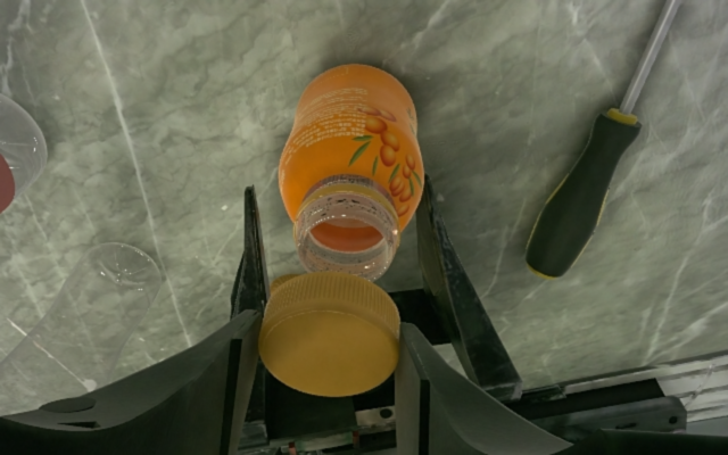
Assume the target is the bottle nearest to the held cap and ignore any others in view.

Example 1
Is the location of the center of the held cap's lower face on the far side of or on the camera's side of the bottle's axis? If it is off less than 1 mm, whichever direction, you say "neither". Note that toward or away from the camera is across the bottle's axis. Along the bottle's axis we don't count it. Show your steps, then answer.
Leading end at (332, 321), bottle at (345, 253)
Gap along the axis ≈ 34.5 mm
Pushed straight on, it lands at (339, 248)
Its miss has a component of 4.1 px towards the camera
Scale that way ≈ 2.15 px/mm
Offset = 4.1 / 2.15 = 1.9 mm
Answer: camera's side
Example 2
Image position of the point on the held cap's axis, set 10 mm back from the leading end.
(329, 348)
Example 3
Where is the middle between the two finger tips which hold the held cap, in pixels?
(332, 314)
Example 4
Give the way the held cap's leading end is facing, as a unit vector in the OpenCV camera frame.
[0.04, -0.59, 0.81]
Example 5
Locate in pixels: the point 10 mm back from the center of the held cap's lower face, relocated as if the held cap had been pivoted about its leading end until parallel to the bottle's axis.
(329, 348)
